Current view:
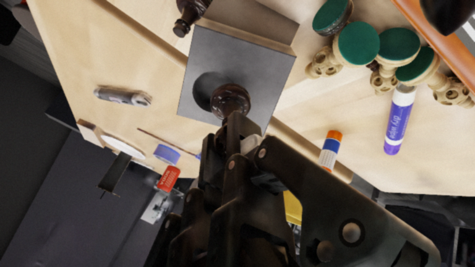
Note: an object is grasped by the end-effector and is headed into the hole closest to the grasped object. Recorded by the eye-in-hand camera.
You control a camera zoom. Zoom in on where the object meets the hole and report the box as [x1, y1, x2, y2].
[170, 20, 320, 170]
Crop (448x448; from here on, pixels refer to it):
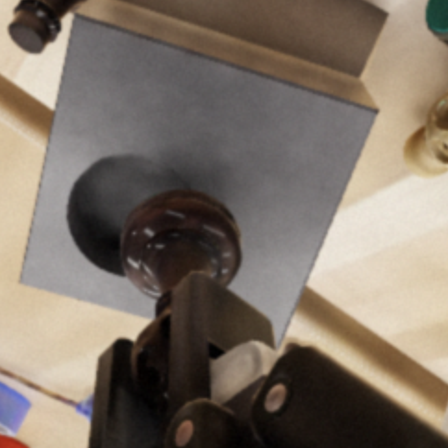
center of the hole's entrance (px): (132, 218)
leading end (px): (180, 239)
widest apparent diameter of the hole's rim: 135 px
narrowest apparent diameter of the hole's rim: 122 px
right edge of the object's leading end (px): (239, 248)
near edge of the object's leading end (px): (193, 187)
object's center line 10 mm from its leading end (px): (181, 263)
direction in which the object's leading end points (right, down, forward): [-0.04, -0.65, 0.76]
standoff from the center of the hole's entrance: 13 mm
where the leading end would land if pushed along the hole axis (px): (183, 218)
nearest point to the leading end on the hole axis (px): (126, 239)
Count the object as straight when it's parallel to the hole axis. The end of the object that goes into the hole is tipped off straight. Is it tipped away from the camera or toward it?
toward
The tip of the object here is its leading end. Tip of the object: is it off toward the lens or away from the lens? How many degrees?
Toward the lens, 9°
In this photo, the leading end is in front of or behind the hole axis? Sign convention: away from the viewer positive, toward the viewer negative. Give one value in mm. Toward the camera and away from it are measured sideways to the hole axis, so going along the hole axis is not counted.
-3
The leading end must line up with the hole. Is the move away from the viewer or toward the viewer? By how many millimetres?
away, 3 mm
